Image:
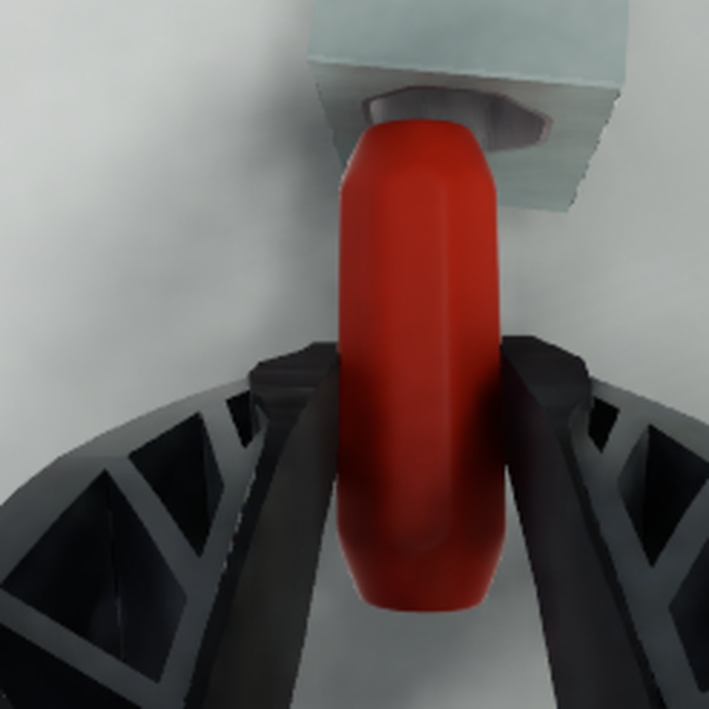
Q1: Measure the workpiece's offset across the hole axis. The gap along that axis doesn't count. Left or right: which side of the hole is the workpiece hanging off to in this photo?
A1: left

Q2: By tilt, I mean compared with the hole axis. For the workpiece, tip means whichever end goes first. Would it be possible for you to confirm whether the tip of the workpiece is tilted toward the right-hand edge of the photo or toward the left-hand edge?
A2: It is tilted toward the left-hand edge.

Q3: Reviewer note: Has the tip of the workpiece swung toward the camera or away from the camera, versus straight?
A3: The tip has swung 5° toward the camera.

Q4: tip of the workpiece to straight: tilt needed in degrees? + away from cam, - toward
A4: +5°
